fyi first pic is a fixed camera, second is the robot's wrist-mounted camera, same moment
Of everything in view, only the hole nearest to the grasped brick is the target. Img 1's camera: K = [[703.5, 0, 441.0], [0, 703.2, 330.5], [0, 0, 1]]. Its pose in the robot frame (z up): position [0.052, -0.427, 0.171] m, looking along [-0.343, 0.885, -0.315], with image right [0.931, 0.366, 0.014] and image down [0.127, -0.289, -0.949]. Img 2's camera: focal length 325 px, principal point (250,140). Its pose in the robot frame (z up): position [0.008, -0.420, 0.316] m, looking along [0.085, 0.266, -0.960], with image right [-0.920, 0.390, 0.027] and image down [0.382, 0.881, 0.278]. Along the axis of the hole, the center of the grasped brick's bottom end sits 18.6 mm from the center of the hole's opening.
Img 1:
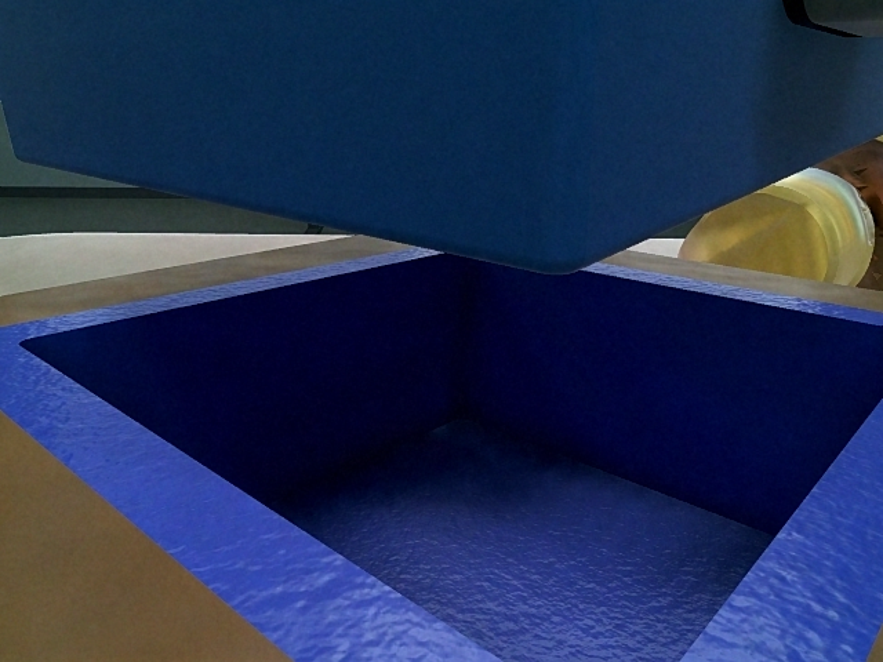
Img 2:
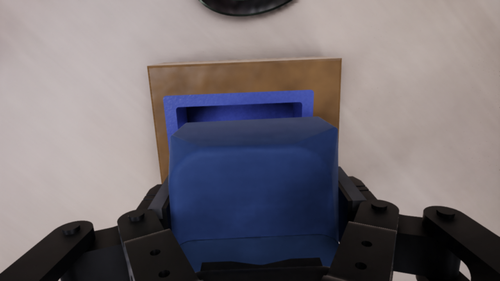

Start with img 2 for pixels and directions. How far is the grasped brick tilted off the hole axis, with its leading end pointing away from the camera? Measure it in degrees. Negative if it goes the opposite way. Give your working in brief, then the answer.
If it were straight, the grasped brick would be seen about 24° from end-on
It's seen about 20° from end-on
Its back end leans 24 - 20 = 4° closer to the camera, so its leading end points farther from the camera
Answer: 4
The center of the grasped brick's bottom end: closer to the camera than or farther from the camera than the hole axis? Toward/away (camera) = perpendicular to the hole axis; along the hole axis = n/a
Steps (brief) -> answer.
Img 2: leading end at (255,184), hole at (242,165)
Img 1: leading end at (472,145), hole at (491,338)
Let g be the gap along the axis, d the offset away from img 2's camera, and s the offset to the right in img 2
s ≈ 6.3 mm
In img 2 it looks 9.8 mm out along the axis: 0.35 g + 0.94 d - 0.05 s = 9.8
In img 1 it looks 19.9 mm out along the axis: 0.95 g + 0.26 d + 0.19 s = 19.9
Solving: g = 18.6 mm, d = 3.8 mm
Answer: Farther
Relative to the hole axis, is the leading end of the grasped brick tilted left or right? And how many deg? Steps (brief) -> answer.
Leading end at (255,184)
50 mm back along its center line: (259,233)
If it were straight, that would be at (261,242)
The difference has a component of 1.5 px left
At about 2.85 px/mm, that's 1.5 / 2.85 = 0.5 mm
Its back end leans asin(0.5 / 50) = 1° that way, so its leading end points right
Answer: 1° right
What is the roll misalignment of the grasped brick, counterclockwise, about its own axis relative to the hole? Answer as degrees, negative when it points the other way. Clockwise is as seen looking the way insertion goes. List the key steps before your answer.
Across its leading end, its midline runs from (190,187) to (319,181)
Matched to the hole, that would run from (190,187) to (319,182)
So it's rolled about 0°
Answer: 0
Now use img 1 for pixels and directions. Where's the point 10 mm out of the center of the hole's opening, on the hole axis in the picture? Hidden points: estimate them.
(495,242)
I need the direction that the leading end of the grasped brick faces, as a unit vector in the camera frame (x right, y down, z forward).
[0.03, 0.93, 0.37]
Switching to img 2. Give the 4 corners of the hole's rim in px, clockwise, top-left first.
(175,107), (301,101), (301,216), (187,222)
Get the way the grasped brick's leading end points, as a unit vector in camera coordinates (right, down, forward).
[-0.01, -0.21, 0.98]
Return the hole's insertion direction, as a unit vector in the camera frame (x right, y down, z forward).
[-0.03, -0.28, 0.96]
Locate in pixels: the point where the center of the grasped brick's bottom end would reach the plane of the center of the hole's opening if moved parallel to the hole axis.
(253,171)
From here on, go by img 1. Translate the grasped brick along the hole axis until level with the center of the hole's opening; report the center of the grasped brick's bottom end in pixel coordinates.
(467,317)
